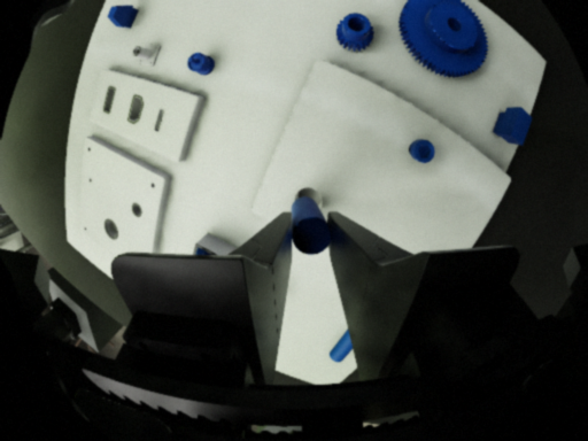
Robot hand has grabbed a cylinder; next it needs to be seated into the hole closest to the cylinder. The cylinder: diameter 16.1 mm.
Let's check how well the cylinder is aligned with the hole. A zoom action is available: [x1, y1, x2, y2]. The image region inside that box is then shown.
[250, 160, 370, 280]
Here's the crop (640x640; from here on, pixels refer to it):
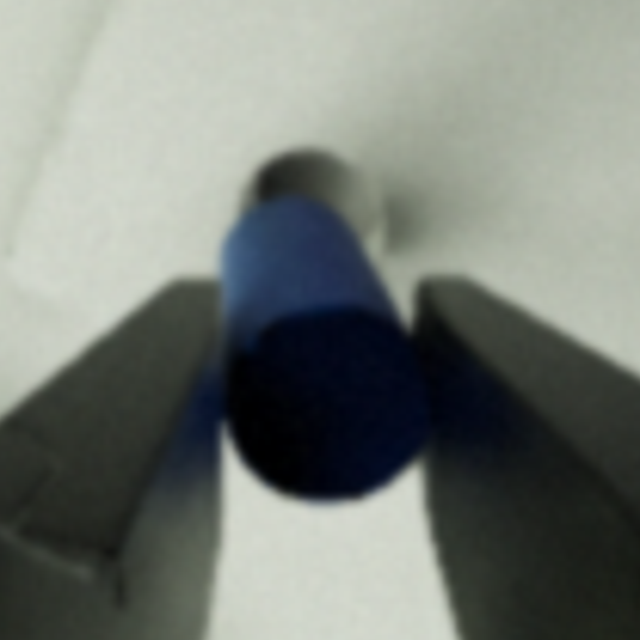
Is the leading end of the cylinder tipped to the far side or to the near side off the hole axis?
far side
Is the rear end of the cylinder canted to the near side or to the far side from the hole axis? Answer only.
near side
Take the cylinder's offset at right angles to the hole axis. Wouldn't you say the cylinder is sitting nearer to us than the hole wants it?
No
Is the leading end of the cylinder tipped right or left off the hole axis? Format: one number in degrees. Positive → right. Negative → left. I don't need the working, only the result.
-8
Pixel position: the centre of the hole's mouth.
(311, 220)
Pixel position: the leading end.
(290, 266)
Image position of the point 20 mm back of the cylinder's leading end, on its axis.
(303, 312)
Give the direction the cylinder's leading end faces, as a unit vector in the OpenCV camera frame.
[-0.02, -0.26, 0.97]
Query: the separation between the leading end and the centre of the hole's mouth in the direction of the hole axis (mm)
7.5 mm
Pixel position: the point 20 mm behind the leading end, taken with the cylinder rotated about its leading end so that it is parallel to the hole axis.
(266, 330)
